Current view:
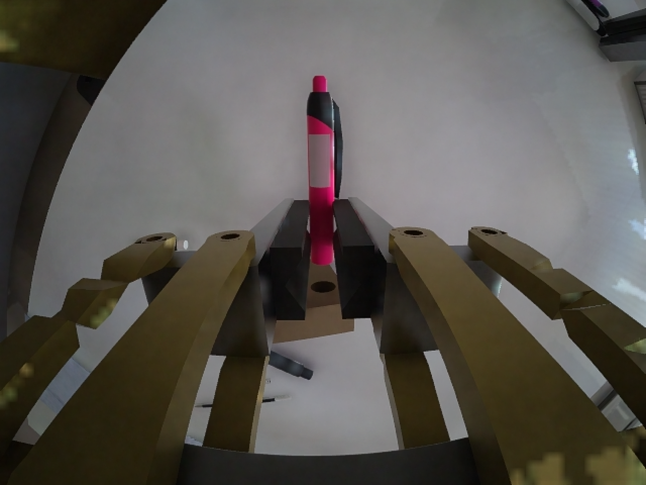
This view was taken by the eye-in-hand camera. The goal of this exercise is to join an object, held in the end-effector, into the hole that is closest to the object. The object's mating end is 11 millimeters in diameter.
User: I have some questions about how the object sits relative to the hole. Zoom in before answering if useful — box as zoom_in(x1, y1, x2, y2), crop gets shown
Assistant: zoom_in(230, 150, 390, 310)
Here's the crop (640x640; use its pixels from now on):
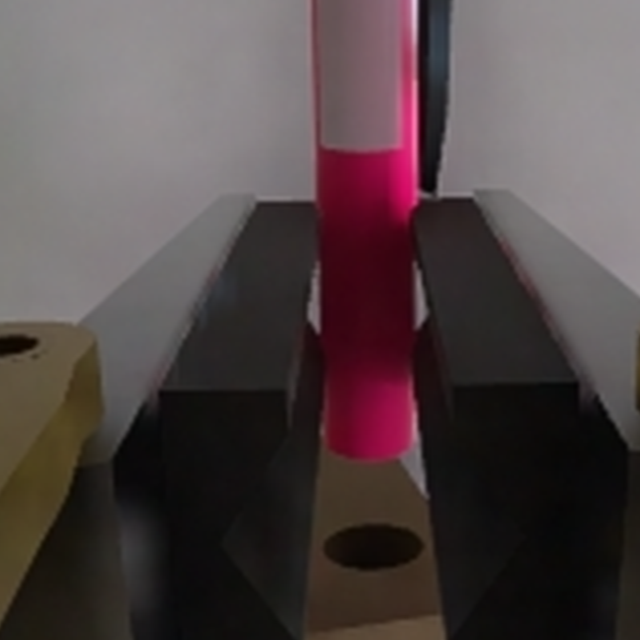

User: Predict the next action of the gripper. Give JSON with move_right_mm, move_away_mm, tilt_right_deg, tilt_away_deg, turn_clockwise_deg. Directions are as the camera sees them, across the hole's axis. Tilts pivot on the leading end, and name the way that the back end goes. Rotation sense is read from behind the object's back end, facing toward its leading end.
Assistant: {"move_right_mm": 0.0, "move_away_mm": -1.5, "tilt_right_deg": -1, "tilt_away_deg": 6, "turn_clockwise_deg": 0}

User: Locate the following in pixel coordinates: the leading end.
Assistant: (369, 438)

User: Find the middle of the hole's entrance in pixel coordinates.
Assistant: (373, 546)

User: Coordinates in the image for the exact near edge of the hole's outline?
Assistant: (373, 570)

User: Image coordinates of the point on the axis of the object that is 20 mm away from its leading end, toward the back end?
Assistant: (367, 283)

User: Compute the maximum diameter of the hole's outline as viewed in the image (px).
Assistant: 101

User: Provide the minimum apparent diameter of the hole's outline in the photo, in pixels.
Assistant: 46

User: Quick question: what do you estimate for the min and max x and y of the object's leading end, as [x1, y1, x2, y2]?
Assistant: [324, 417, 415, 460]

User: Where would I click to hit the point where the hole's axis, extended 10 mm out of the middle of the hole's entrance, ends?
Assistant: (370, 473)

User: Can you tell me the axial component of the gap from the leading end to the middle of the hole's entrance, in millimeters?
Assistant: 14
